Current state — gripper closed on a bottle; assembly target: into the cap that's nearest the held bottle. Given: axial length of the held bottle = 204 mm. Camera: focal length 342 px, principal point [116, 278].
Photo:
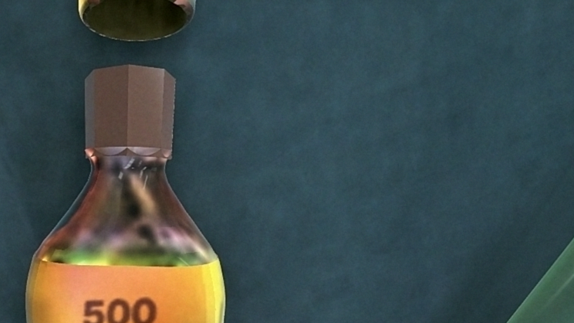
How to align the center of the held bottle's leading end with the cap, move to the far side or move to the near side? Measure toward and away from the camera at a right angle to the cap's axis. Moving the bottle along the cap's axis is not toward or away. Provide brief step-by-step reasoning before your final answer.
Leading end at [129, 79], cap at [136, 20]
Gap along the axis ≈ 14.7 mm
Pushed straight in, it lands at [131, 23]
Its miss has a component of 2.2 px to the far side
Scale that way ≈ 1.51 px/mm
Offset = 2.2 / 1.51 = 1.5 mm
Final answer: Near side

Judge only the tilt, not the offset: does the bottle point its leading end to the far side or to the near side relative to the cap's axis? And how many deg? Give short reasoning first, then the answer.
Leading end at [129, 79]
50 mm back along its center line: [126, 241]
If it were straight, that would be at [125, 241]
The difference has a component of 0.2 px to the near side
At about 0.51 px/mm, that's 0.2 / 0.51 = 0.4 mm
Its tail end leans asin(0.4 / 50) = 0° that way
Final answer: 0°

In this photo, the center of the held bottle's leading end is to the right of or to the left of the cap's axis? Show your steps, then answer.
Leading end at [129, 79], cap at [136, 20]
Gap along the axis ≈ 14.7 mm
Pushed straight in, it lands at [131, 23]
Its miss has a component of 5.1 px left
Scale that way ≈ 3.43 px/mm
Offset = 5.1 / 3.43 = 1.5 mm
Final answer: Left

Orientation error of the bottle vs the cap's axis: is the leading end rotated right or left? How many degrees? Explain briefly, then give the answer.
Leading end at [129, 79]
50 mm back along its center line: [126, 241]
If it were straight, that would be at [125, 241]
The difference has a component of 0.7 px right
At about 2.89 px/mm, that's 0.7 / 2.89 = 0.2 mm
Its tail end leans asin(0.2 / 50) = 0° that way
Final answer: 0°

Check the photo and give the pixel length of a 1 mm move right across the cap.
3.5

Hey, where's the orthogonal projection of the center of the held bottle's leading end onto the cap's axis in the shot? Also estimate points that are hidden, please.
[134, 77]
